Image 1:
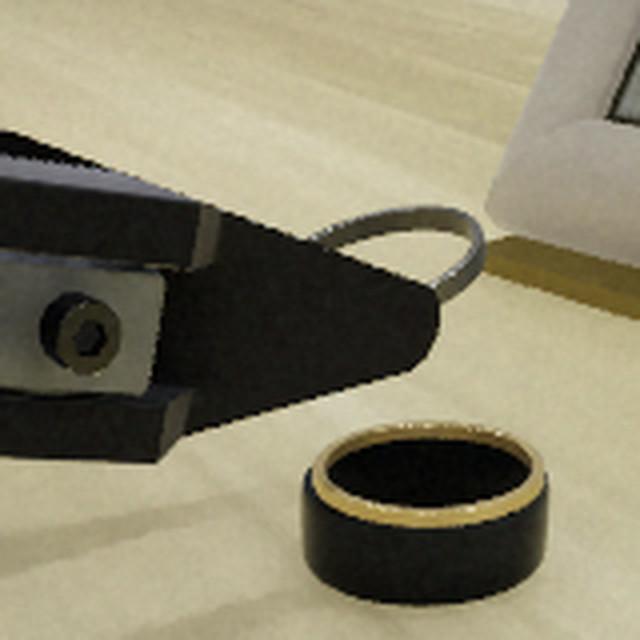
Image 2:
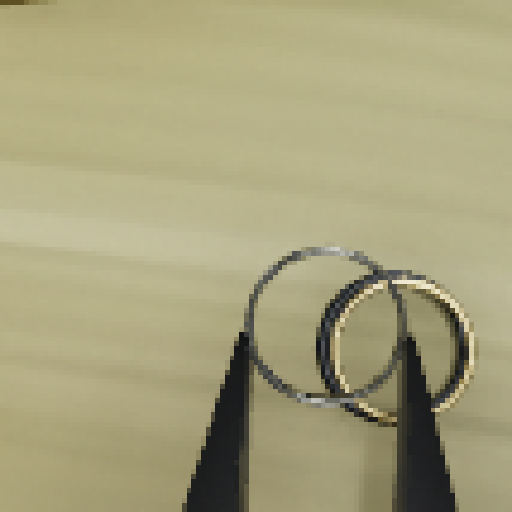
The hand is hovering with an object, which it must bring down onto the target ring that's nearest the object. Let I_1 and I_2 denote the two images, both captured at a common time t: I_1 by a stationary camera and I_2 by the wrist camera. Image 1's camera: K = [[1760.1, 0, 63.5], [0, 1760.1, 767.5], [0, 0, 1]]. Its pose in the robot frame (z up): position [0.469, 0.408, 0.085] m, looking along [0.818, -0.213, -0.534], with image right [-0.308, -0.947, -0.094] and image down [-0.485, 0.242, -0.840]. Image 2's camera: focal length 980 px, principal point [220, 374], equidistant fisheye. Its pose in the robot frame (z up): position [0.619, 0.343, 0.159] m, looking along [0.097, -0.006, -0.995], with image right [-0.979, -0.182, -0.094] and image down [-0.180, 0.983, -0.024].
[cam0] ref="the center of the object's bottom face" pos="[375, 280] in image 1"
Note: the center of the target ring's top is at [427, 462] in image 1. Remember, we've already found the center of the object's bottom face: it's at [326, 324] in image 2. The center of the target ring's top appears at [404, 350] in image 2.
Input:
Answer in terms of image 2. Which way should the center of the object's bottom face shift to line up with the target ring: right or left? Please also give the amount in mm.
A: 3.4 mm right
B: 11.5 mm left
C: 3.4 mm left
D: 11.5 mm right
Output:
D
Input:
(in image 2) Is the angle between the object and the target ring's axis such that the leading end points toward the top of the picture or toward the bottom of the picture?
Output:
up
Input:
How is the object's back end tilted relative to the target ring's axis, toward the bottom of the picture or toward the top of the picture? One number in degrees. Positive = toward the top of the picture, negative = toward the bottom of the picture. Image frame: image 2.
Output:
-14
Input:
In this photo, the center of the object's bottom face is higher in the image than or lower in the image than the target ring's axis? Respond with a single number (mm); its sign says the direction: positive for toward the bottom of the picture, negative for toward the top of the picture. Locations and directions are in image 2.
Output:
-2.7
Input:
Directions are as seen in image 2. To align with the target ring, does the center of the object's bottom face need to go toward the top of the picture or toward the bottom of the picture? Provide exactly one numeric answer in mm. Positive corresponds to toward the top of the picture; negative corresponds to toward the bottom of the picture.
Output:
-2.7
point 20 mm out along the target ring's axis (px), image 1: [431, 248]
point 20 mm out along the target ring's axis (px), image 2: [419, 342]
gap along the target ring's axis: 14.0 mm
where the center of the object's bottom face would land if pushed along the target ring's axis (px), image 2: [324, 332]
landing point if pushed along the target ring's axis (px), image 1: [375, 420]
